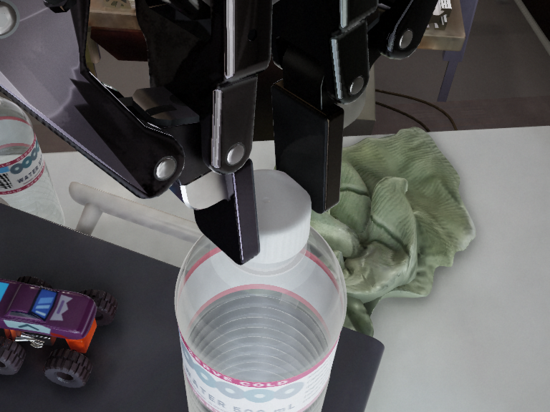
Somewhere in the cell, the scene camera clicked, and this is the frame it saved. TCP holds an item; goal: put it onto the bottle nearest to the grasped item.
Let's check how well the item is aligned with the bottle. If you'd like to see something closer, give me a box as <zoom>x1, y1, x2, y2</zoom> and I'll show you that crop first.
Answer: <zoom>150, 180, 350, 380</zoom>
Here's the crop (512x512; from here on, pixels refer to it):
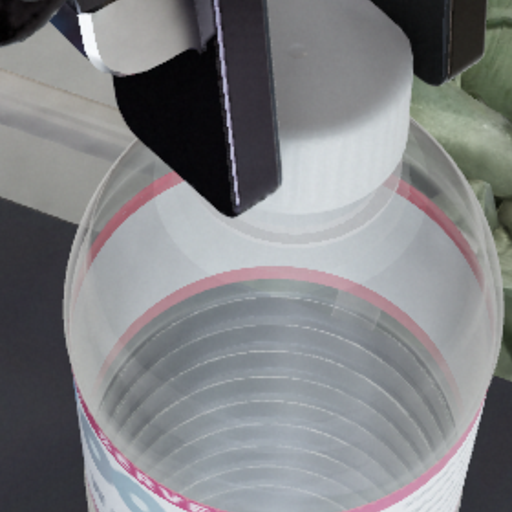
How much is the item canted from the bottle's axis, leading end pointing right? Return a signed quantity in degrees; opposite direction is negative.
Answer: 0
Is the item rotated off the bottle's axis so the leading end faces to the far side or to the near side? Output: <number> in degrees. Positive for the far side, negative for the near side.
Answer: -1
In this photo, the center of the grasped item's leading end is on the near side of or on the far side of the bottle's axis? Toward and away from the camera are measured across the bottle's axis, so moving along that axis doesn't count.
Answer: Near side
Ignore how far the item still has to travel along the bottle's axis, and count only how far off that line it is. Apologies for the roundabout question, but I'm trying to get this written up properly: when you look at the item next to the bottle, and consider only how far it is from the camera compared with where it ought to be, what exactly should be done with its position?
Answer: Move it farther from the camera
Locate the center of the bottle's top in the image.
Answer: [293, 149]
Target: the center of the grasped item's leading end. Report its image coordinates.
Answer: [294, 121]
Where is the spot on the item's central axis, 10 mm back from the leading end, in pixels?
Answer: [296, 66]
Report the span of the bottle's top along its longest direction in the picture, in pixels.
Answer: 220
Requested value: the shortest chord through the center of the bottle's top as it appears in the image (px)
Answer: 175
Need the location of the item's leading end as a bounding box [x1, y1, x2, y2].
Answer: [180, 36, 407, 214]
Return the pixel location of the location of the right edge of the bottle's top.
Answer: [403, 155]
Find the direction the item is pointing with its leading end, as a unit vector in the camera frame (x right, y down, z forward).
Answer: [-0.04, 0.66, 0.75]
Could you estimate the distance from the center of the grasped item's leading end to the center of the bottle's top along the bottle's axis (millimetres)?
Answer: 14.9
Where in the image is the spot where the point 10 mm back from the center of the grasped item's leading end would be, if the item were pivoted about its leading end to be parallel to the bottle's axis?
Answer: [297, 67]
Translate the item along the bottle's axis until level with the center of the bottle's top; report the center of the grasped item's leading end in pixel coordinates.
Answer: [291, 194]
